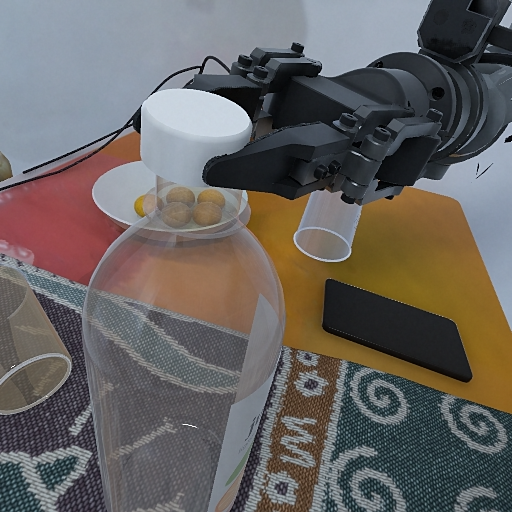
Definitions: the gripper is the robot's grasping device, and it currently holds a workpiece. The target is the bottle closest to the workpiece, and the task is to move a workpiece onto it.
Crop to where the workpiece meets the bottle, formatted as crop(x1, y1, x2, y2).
crop(110, 80, 340, 310)
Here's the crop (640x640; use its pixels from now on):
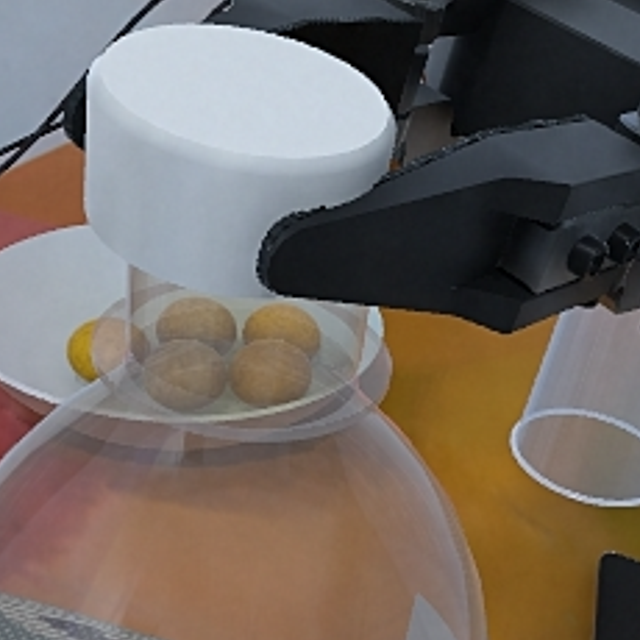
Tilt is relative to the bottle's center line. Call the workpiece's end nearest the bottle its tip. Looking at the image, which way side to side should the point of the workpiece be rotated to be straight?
Right
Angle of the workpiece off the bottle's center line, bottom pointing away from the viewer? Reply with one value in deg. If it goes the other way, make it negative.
6.8
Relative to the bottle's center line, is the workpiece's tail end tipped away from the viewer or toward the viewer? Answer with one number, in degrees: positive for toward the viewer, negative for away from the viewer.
6.8
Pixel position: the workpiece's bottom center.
(232, 216)
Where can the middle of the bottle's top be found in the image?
(245, 338)
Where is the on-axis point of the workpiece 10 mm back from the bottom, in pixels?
(242, 134)
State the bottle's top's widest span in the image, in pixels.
303 px
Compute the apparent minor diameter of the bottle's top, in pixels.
147 px
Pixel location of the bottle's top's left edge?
(92, 322)
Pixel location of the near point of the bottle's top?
(240, 421)
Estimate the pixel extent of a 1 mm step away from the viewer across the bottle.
4.0
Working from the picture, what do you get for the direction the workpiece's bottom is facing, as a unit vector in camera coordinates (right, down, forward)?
[-0.21, 0.71, 0.67]
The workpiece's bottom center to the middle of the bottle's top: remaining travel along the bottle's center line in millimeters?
16.5 mm
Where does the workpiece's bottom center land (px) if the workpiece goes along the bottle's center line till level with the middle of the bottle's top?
(222, 342)
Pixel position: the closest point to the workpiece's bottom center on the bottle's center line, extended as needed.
(257, 213)
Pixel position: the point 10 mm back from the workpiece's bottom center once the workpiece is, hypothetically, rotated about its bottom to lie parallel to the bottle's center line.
(238, 129)
